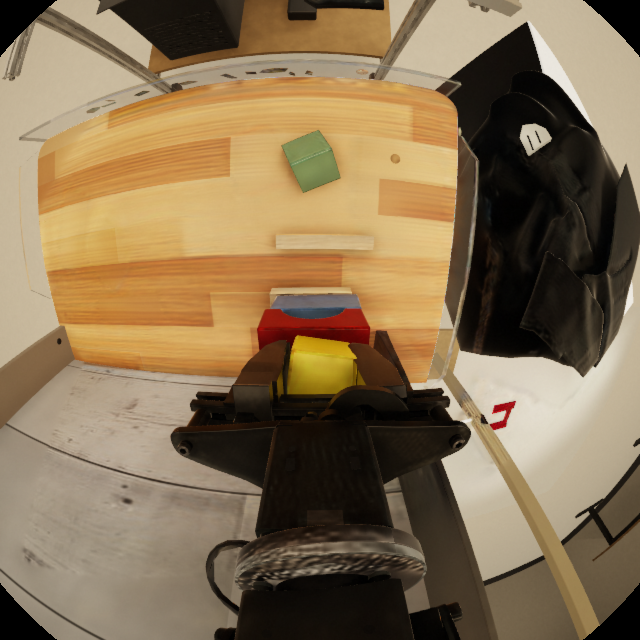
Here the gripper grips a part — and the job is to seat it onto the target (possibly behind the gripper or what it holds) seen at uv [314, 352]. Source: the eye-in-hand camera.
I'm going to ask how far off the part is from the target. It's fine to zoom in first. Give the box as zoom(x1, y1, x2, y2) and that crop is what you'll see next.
zoom(210, 240, 440, 470)
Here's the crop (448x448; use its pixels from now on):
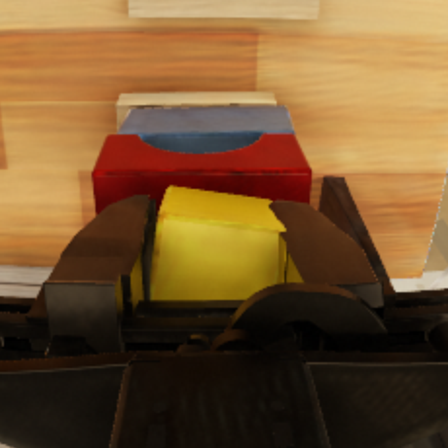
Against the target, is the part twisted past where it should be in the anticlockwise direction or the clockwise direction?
clockwise
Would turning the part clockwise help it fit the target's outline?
No.
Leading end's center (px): (212, 244)
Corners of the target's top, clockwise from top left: (90, 171), (313, 168), (305, 261), (100, 263)
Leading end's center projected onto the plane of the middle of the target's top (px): (212, 230)
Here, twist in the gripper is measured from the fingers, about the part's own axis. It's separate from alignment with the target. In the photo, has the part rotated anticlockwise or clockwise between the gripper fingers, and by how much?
It has rotated 9° clockwise between the fingers.
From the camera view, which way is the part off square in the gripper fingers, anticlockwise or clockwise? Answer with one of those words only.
clockwise
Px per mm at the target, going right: 3.6
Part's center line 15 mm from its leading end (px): (213, 261)
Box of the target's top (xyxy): [90, 168, 313, 263]
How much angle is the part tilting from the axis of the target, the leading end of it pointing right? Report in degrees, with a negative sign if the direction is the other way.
0
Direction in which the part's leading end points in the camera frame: [-0.02, -0.13, 0.99]
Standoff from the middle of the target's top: 7.1 mm
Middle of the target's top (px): (202, 219)
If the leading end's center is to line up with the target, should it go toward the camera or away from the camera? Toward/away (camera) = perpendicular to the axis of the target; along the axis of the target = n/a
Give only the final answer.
Toward
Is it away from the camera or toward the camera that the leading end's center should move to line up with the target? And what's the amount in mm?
3.9 mm toward
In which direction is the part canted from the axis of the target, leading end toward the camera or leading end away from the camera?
Away
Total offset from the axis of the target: 4.7 mm
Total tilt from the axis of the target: 15 degrees
